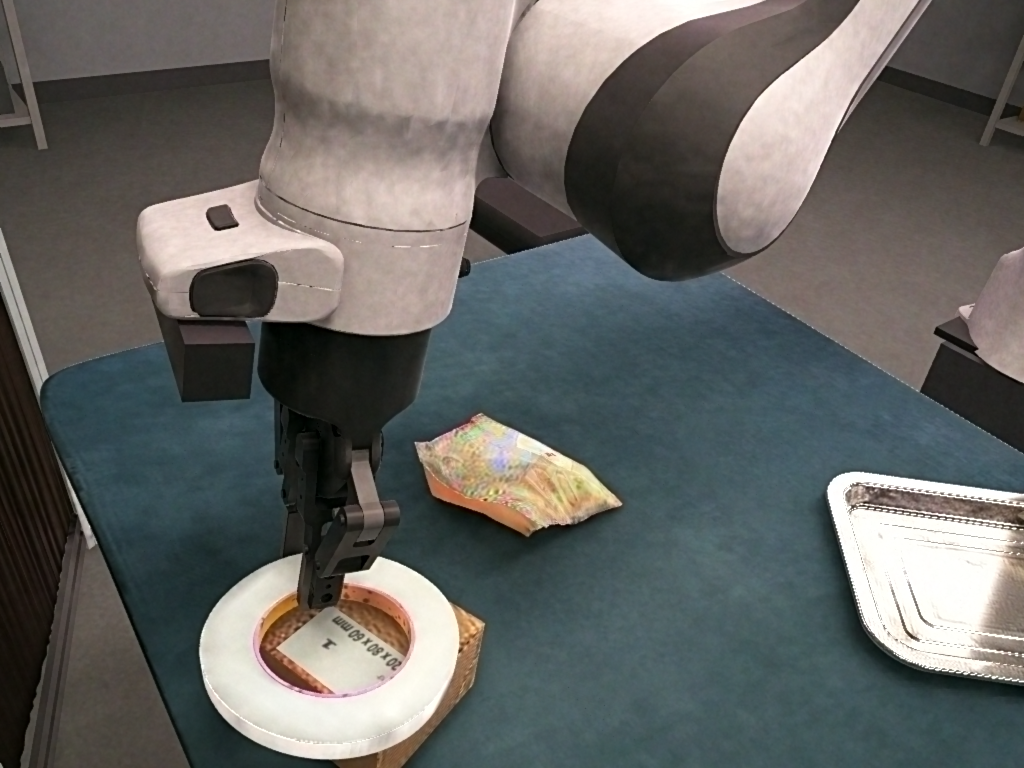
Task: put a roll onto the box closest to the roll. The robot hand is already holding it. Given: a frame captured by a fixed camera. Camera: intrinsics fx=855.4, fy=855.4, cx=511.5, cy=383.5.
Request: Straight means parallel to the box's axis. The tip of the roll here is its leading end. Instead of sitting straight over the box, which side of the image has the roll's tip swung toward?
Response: Left
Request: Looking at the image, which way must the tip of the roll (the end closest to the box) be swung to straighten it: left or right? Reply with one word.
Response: right
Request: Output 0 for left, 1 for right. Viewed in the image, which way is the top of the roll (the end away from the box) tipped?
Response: 1
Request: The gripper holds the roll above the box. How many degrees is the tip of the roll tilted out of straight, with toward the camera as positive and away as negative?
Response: +4°
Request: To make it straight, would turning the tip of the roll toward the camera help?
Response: No
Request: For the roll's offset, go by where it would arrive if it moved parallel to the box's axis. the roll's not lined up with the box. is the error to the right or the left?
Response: to the left
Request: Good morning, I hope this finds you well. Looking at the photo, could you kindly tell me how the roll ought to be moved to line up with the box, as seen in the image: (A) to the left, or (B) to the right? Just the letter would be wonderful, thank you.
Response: B
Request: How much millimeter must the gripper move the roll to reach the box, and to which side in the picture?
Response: 10.0 mm to the right
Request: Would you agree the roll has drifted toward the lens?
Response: Yes
